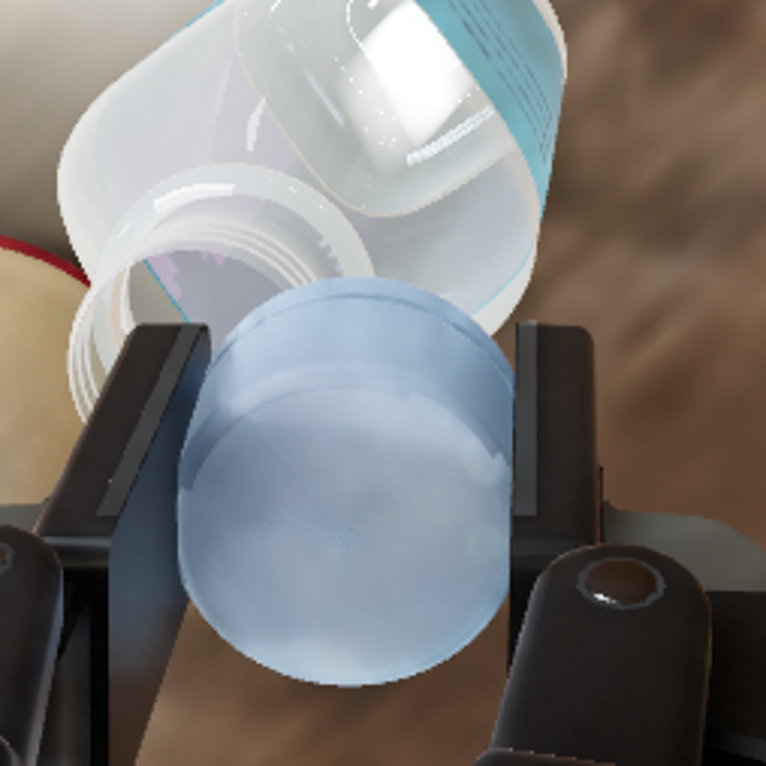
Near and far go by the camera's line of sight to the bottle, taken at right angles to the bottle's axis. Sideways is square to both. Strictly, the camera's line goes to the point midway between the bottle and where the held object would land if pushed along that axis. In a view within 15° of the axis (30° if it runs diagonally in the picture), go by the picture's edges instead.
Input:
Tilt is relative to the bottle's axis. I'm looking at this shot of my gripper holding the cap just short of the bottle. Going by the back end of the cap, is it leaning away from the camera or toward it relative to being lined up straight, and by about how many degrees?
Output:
Away from the camera, 5°
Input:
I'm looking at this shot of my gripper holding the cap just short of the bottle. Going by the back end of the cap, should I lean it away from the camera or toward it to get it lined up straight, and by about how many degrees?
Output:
Toward the camera, 5°
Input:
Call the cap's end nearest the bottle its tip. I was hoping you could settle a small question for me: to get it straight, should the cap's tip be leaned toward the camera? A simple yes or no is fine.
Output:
No
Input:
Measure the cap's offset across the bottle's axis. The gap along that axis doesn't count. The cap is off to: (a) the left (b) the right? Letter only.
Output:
b
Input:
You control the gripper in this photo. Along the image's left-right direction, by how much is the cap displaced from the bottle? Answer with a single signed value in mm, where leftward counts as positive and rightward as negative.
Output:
-17 mm
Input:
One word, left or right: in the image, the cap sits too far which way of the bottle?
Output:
right
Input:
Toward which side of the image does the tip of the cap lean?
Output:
Left
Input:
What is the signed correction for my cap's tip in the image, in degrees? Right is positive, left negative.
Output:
7°
